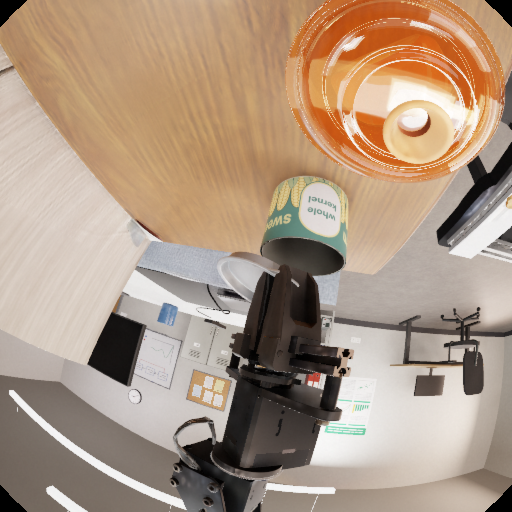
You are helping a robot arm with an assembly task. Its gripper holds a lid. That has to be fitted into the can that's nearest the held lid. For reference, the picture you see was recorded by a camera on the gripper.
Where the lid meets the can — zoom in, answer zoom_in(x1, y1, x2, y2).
zoom_in(170, 160, 450, 440)
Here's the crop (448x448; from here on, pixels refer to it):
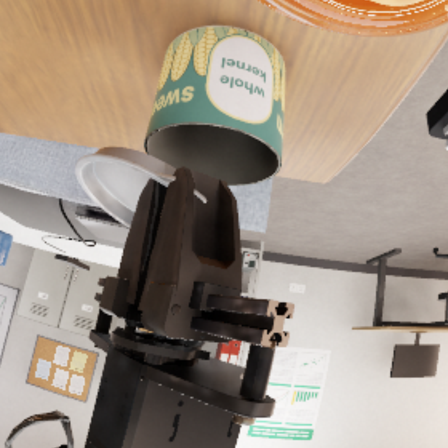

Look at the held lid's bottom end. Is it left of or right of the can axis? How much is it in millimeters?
Left, 23.1 mm

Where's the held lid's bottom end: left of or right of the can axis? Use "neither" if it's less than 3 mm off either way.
Left

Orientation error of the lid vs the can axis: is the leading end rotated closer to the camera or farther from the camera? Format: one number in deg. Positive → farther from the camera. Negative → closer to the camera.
8

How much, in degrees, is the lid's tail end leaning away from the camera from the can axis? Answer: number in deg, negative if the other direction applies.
-8

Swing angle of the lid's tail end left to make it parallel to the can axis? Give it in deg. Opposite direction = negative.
-15

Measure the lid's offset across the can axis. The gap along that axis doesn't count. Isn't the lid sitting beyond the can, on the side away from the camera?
No

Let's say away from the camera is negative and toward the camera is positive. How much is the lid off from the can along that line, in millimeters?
+7.8 mm
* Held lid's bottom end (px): (152, 192)
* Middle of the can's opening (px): (212, 158)
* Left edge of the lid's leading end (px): (92, 164)
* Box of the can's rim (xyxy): [147, 124, 278, 183]
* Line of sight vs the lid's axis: 67°
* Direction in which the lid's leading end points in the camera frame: [0.47, -0.76, 0.46]
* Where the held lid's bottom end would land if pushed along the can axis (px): (163, 141)
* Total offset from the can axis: 24.4 mm
